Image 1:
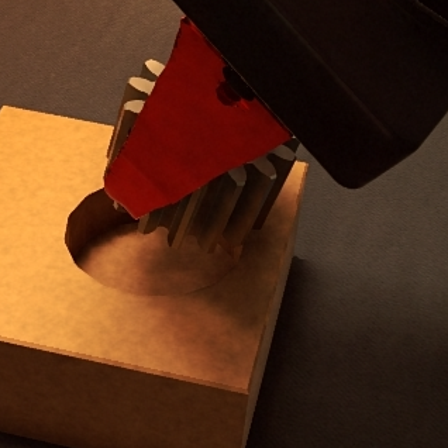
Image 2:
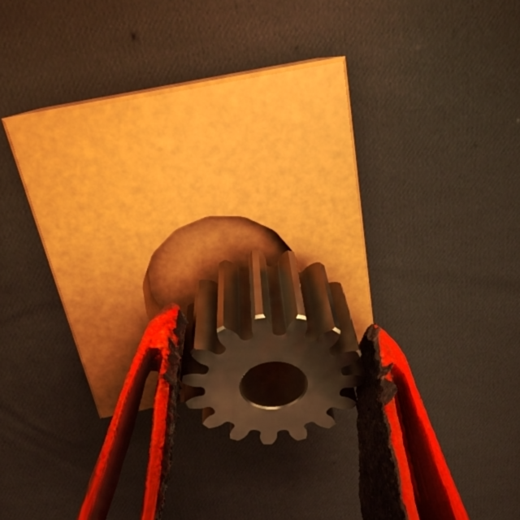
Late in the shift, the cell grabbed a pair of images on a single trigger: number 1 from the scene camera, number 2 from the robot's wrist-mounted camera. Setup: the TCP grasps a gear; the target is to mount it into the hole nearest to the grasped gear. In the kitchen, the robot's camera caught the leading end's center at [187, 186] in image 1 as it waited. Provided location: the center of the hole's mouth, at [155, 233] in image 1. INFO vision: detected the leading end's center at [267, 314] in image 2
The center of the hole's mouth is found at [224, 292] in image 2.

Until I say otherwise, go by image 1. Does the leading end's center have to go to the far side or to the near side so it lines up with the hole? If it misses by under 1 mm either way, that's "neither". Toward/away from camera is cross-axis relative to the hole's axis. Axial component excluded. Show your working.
Image 1: leading end at [187, 186], hole at [155, 233]
Image 2: leading end at [267, 314], hole at [224, 292]
Let g be the gap along the axis, d the offset away from image 1's camera, and s the offset to the right in image 1
s ≈ 7.4 mm
In image 1 it looks 11.9 mm out along the axis: 0.75 g + 0.66 d - 0.01 s = 11.9
In image 2 it looks 10.9 mm across the axis (right is positive): 0.95 d + 0.32 s = 10.9
Solving: g = 8.1 mm, d = 9.0 mm
Answer: near side

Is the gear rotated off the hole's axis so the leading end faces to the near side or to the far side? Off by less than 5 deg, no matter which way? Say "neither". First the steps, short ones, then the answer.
Leading end at [187, 186]
10 mm back along its center line: [197, 158]
If it were straight, that would be at [189, 153]
The difference has a component of 3.6 px to the near side
At about 2.51 px/mm, that's 3.6 / 2.51 = 1.4 mm
Its rear end leans asin(1.4 / 10) = 8° that way, so its leading end points to the far side
Answer: far side

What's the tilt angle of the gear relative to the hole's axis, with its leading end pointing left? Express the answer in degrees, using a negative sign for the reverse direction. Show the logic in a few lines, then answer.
Leading end at [187, 186]
10 mm back along its center line: [197, 158]
If it were straight, that would be at [189, 153]
The difference has a component of 8.8 px right
At about 4.15 px/mm, that's 8.8 / 4.15 = 2.1 mm
Its rear end leans asin(2.1 / 10) = 12° that way, so its leading end points left
Answer: 12
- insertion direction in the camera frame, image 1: [-0.07, 0.71, 0.70]
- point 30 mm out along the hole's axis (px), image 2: [228, 345]
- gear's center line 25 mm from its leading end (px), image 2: [273, 385]
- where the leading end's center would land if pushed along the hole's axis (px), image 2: [264, 302]
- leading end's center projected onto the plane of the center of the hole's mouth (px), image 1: [185, 211]
